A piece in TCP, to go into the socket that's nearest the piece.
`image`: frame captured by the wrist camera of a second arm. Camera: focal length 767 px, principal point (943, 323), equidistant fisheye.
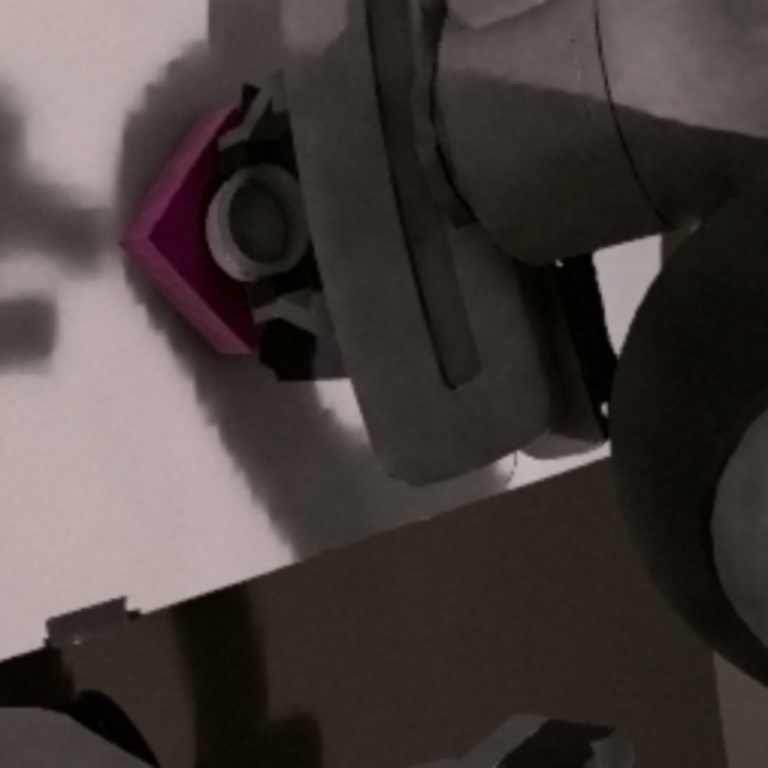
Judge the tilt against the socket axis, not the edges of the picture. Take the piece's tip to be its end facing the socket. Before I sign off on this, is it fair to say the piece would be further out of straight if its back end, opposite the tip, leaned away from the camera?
No

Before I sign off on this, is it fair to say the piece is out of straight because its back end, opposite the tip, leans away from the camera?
No

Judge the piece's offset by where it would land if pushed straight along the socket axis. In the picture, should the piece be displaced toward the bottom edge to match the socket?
No

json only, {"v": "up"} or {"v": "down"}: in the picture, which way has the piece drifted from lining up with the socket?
{"v": "down"}

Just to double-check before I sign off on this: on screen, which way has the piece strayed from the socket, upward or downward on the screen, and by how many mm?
Downward, 3.9 mm

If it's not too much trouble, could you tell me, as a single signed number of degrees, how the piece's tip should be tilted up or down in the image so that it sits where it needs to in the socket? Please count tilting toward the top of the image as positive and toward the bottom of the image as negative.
+9°

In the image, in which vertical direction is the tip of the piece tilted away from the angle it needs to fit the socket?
Down

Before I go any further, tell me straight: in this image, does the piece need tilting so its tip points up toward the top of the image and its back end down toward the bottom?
Yes
